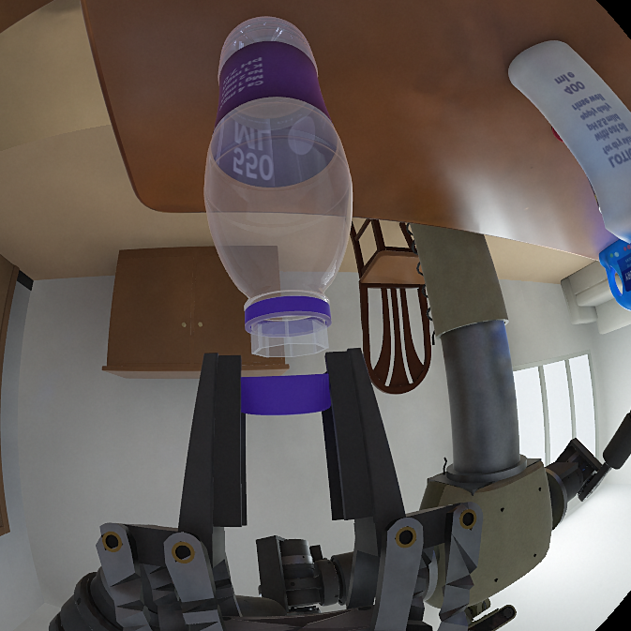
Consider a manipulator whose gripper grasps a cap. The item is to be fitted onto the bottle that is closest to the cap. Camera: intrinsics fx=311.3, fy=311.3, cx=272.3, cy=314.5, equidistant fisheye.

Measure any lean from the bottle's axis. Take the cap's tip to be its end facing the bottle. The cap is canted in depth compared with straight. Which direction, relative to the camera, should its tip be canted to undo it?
Away from the camera
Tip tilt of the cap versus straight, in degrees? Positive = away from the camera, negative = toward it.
-6°
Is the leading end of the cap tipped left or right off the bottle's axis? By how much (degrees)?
Right, 1°
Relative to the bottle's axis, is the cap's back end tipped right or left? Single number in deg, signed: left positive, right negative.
+1
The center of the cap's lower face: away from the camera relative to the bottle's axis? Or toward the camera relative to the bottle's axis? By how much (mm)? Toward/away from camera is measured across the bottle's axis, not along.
Toward, 1.7 mm
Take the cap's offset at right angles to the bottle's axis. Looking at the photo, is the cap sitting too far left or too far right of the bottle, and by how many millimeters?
Too far left, 2.8 mm
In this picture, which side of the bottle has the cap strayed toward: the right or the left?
It has strayed toward the left.
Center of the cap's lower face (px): (283, 375)
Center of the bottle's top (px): (290, 351)
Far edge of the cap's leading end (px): (284, 375)
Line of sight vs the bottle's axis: 80°
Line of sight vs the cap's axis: 90°
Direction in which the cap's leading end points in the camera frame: [-0.03, -0.98, 0.20]
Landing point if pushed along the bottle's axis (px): (281, 350)
